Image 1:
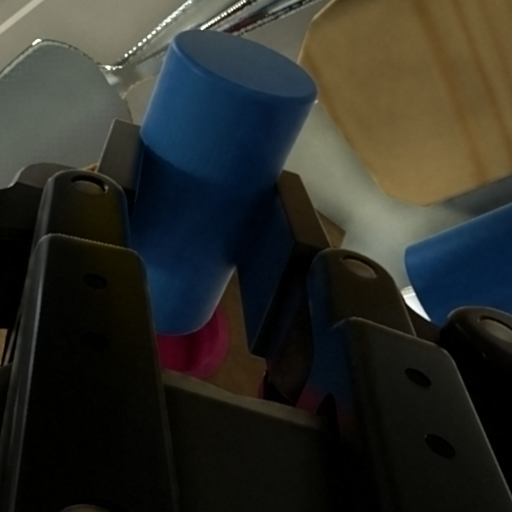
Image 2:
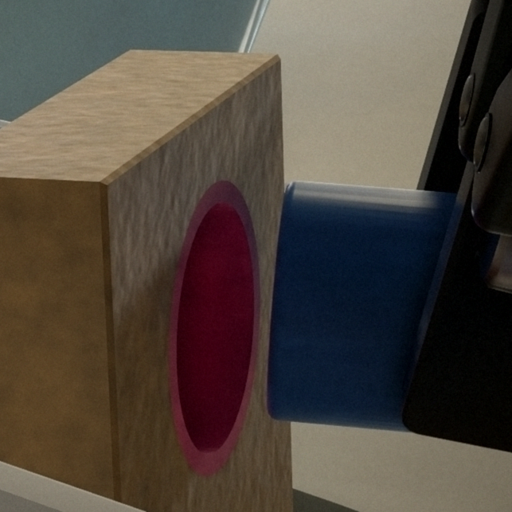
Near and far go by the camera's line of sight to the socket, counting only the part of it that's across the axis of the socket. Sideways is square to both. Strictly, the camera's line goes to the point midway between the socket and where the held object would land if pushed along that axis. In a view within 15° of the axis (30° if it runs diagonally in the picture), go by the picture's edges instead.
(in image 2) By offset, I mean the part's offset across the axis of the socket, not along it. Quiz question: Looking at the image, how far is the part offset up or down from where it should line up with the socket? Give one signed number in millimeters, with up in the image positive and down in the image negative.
+4 mm
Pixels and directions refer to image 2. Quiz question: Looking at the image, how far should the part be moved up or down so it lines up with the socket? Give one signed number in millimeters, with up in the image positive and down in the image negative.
-4 mm
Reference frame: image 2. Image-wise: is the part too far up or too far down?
Too far up
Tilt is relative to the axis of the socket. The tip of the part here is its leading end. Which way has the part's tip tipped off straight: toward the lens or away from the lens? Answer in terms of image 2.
Toward the lens, by 13.9°.
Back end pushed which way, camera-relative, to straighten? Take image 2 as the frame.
Toward the camera.
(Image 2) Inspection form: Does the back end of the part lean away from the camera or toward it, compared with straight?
The back end leans 13.9° away from the camera.
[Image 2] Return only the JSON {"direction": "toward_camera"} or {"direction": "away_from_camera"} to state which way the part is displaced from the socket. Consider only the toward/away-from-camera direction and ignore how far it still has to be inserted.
{"direction": "away_from_camera"}
